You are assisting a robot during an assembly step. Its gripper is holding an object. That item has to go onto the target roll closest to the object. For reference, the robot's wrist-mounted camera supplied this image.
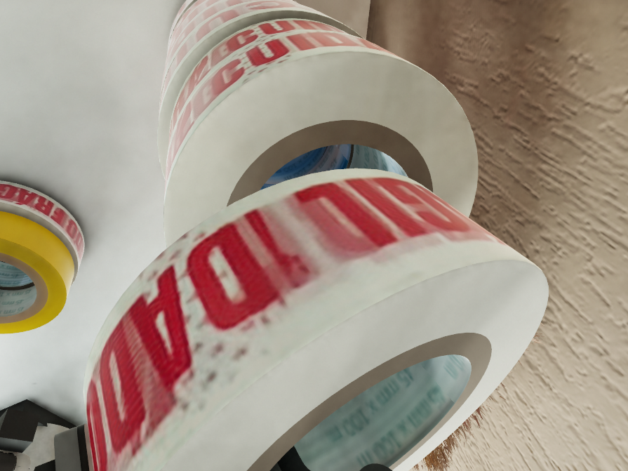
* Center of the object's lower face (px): (302, 343)
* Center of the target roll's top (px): (333, 230)
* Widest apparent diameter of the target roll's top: 332 px
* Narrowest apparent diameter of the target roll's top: 267 px
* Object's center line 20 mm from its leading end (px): (330, 385)
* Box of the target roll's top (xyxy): [163, 50, 478, 337]
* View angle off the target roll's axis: 39°
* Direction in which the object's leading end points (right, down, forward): [-0.49, -0.60, 0.63]
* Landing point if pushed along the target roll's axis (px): (279, 268)
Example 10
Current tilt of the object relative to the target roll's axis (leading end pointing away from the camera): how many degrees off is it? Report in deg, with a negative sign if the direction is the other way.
-7
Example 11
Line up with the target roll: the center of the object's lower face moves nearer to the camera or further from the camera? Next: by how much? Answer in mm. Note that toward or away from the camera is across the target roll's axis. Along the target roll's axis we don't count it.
Nearer, 9 mm
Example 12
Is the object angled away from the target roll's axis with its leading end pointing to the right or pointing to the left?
Left
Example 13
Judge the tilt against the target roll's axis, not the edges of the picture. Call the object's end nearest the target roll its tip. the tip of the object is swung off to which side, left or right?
left
